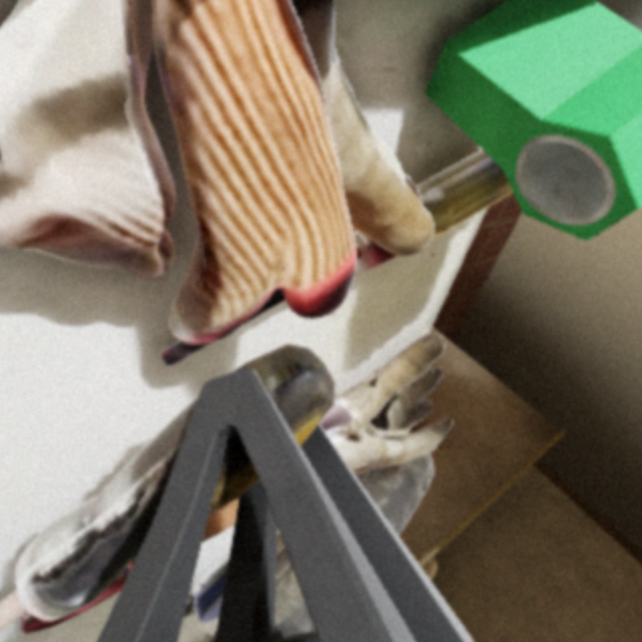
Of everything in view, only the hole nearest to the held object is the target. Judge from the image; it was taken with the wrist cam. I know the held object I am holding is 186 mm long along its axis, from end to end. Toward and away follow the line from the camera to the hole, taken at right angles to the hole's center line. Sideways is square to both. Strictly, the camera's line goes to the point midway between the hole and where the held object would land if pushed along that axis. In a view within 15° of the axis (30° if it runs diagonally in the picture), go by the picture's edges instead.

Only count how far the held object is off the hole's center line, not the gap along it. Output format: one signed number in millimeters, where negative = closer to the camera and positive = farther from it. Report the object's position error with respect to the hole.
-1.8

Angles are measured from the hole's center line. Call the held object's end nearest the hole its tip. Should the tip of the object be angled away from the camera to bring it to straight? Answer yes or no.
yes

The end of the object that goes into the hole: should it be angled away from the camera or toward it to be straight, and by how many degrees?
Away from the camera, 11°

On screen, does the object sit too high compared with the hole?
Yes

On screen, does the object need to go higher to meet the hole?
No

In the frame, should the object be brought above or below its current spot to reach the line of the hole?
Below
